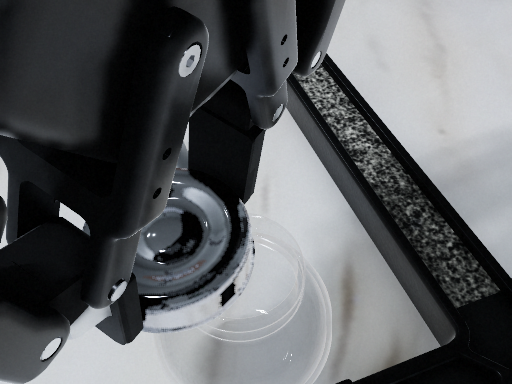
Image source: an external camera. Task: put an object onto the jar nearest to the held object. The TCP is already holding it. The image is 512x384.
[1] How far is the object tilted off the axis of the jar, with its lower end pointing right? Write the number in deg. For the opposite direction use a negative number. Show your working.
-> Lower end at (171, 255)
10 mm back along its center line: (167, 238)
If it were straight, that would be at (167, 238)
The difference has a component of 0.5 px left
At about 3.35 px/mm, that's 0.5 / 3.35 = 0.1 mm
Its top leans asin(0.1 / 10) = 1° that way, so its lower end points right
Answer: 1
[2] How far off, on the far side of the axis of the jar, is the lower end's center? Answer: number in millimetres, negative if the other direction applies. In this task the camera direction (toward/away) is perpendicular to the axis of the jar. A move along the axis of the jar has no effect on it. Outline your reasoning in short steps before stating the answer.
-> Lower end at (171, 255), jar at (239, 263)
Gap along the axis ≈ 26.0 mm
Pushed straight on, it lands at (180, 295)
Its miss has a component of 23.0 px closer to the camera
Scale that way ≈ 2.43 px/mm
Offset = 23.0 / 2.43 = 9.5 mm
Answer: -9.5
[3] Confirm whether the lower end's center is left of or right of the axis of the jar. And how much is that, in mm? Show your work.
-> Lower end at (171, 255), jar at (239, 263)
Gap along the axis ≈ 26.0 mm
Pushed straight on, it lands at (180, 295)
Its miss has a component of 62.6 px left
Scale that way ≈ 2.81 px/mm
Offset = 62.6 / 2.81 = 22.3 mm
Answer: 22.3 mm left
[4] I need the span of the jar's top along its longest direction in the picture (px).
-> 130
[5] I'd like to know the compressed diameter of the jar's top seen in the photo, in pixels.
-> 111
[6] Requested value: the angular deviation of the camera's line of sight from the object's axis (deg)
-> 33
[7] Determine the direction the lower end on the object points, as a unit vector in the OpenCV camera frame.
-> [0.02, 0.62, 0.79]
